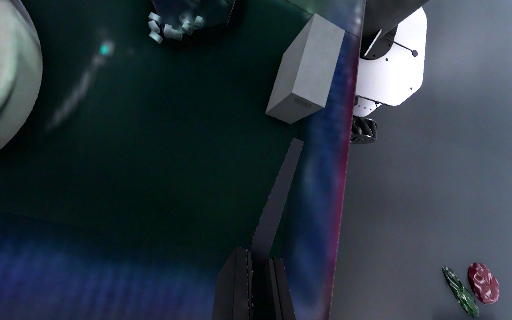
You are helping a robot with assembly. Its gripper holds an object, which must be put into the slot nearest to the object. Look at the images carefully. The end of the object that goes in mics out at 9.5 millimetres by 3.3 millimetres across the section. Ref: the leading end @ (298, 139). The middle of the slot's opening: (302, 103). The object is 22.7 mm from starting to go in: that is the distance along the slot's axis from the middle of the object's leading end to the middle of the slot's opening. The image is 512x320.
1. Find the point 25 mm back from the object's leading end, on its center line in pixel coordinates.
(285, 176)
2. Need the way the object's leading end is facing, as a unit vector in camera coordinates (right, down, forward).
[0.36, -0.93, 0.11]
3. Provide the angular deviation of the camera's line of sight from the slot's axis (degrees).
64°
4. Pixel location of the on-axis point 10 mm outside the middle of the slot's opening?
(297, 117)
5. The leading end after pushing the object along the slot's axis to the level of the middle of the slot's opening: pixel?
(307, 107)
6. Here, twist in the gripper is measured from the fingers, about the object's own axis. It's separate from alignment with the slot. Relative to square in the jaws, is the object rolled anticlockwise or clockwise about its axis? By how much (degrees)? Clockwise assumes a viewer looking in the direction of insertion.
Can't tell exactly from this view: somewhere between 5° anticlockwise and 36° anticlockwise. A closer look or another angle would help.
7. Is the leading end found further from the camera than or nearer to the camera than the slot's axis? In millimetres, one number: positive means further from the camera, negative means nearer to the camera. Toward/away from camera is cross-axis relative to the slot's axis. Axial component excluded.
3.9
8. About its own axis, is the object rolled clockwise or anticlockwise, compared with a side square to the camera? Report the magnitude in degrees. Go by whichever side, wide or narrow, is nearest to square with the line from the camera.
Can't tell exactly from this view: probably between 31° clockwise and 0°. A closer look or another angle would help.
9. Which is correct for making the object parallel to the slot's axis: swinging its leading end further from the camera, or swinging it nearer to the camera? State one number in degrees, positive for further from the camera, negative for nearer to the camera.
1
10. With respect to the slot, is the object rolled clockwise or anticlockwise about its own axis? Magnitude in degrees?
Unclear from this view: somewhere between 3° clockwise and 28° anticlockwise. A closer look or another angle would help.
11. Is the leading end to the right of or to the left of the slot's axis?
Right
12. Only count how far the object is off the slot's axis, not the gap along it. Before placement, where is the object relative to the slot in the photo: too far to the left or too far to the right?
It's too far to the right.
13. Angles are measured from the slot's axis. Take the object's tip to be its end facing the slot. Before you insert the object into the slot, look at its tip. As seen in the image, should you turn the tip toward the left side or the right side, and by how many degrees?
The left side, 4 degrees
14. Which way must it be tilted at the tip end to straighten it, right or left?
left
